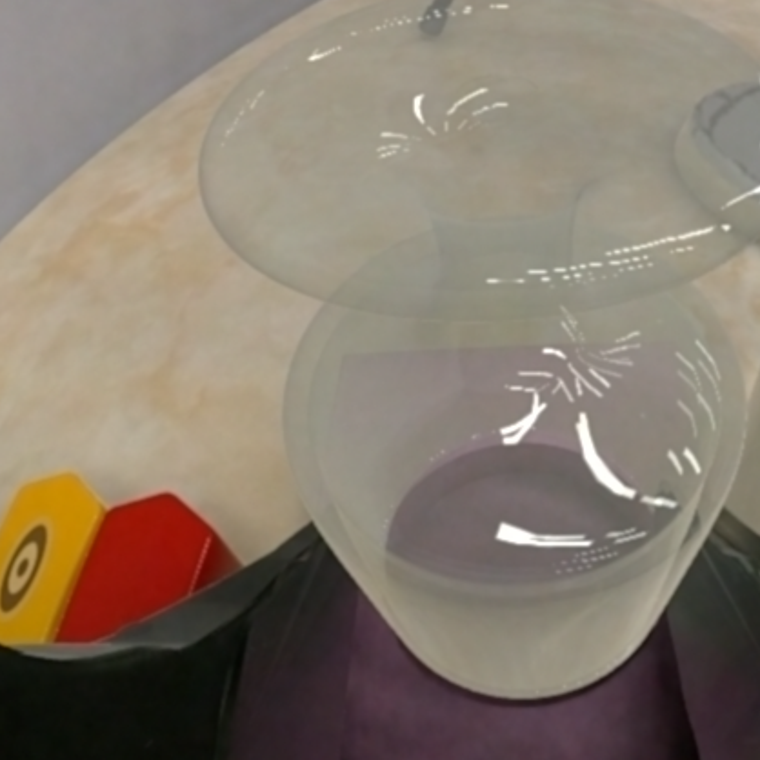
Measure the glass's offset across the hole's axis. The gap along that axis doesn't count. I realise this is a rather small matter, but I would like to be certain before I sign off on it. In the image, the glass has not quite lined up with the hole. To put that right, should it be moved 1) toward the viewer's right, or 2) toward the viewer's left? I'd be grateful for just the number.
2
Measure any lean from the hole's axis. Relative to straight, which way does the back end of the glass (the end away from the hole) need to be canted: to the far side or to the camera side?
Far side
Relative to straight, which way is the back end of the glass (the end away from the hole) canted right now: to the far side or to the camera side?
Camera side
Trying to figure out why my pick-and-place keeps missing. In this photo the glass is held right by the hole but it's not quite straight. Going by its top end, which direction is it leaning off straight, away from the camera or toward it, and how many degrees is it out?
Toward the camera, 4°
